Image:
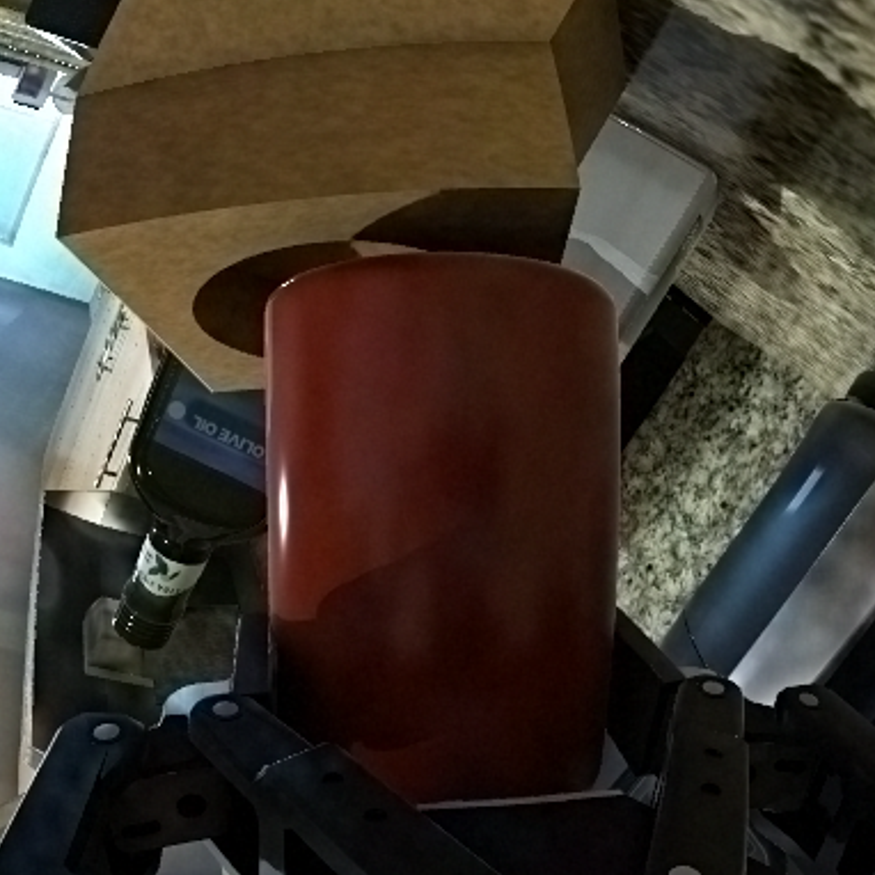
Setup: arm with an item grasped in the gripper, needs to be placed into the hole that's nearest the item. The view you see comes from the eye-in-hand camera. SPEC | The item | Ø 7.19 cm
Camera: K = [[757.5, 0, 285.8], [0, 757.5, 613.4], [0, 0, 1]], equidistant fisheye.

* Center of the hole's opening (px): (344, 314)
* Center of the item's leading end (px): (440, 293)
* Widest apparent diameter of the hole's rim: 303 px
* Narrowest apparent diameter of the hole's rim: 124 px
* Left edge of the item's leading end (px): (273, 296)
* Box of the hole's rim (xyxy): [193, 241, 496, 365]
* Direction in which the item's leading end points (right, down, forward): [-0.02, -0.98, -0.19]
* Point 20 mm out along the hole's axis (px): (346, 391)
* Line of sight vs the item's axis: 77°
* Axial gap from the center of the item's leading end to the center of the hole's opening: 7.5 mm
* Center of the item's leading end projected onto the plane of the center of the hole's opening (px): (437, 261)

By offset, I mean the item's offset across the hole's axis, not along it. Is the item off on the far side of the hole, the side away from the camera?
No

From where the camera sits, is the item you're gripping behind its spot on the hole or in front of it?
In front

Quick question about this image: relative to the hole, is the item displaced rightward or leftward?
It's displaced rightward.

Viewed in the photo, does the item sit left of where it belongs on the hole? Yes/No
No

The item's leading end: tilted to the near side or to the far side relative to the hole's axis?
Near side

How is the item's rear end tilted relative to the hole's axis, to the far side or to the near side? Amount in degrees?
13° to the far side
